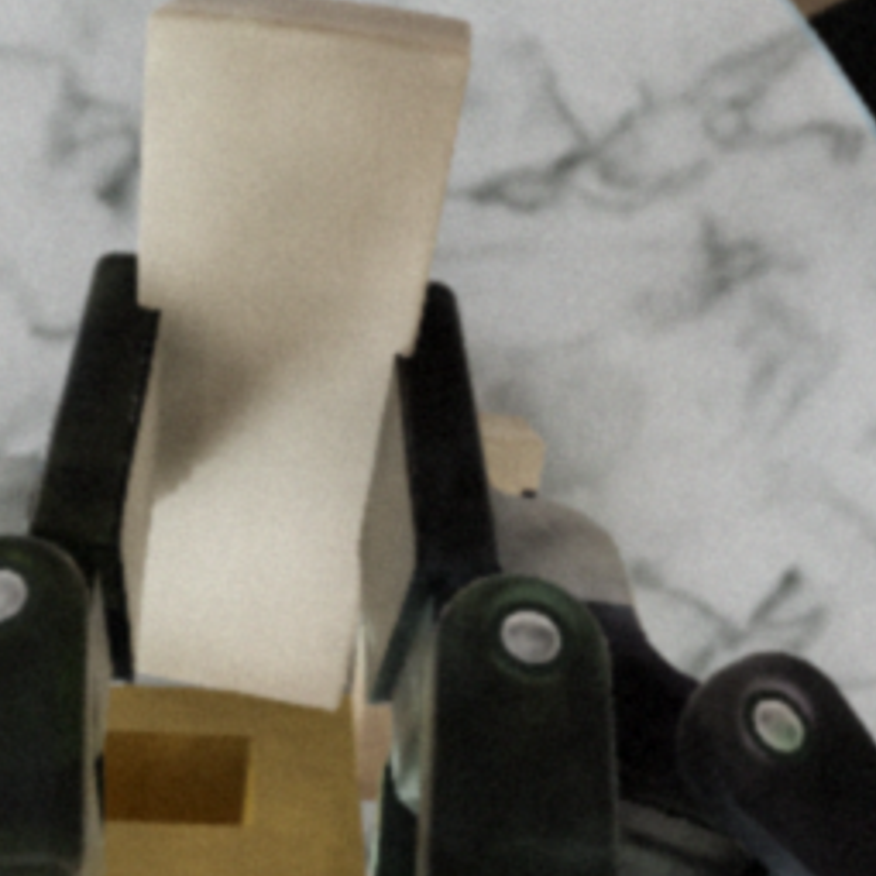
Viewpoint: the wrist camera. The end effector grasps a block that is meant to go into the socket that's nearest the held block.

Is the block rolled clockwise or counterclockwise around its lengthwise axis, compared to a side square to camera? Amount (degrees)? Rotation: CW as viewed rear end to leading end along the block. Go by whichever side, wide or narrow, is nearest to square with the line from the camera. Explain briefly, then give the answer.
Across its leading end, its midline runs from (148, 632) to (346, 669)
Square to the camera, that would run from (146, 640) to (347, 661)
So it's rolled about 7° clockwise
Answer: Clockwise, 7°
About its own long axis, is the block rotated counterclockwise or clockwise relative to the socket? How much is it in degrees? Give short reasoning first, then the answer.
Across its leading end, its midline runs from (148, 632) to (346, 669)
Matched to the socket, that would run from (145, 645) to (346, 655)
So it's rolled about 11° clockwise
Answer: Clockwise, 11°
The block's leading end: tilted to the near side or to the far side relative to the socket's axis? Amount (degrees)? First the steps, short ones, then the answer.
Leading end at (246, 650)
50 mm back along its center line: (288, 277)
If it were straight, that would be at (284, 279)
The difference has a component of 2.4 px to the far side
At about 4.78 px/mm, that's 2.4 / 4.78 = 0.5 mm
Its rear end leans asin(0.5 / 50) = 1° that way, so its leading end points to the near side
Answer: Near side, 1°
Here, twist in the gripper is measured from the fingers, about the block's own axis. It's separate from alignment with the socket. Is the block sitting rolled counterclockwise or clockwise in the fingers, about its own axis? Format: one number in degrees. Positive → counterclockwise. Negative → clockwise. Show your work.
Across its leading end, its midline runs from (148, 632) to (346, 669)
Square in the fingers, that would run from (145, 644) to (347, 657)
So it's rolled about 10° clockwise
Answer: -10
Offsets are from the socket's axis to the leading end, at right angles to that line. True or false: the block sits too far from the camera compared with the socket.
True
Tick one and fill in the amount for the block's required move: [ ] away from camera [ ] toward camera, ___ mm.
Toward camera, 1.1 mm
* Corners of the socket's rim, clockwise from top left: (75, 728), (252, 736), (252, 826), (63, 818)
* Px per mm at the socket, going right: 7.1
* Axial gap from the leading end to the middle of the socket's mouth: 25.5 mm
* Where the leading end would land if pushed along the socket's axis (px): (235, 773)
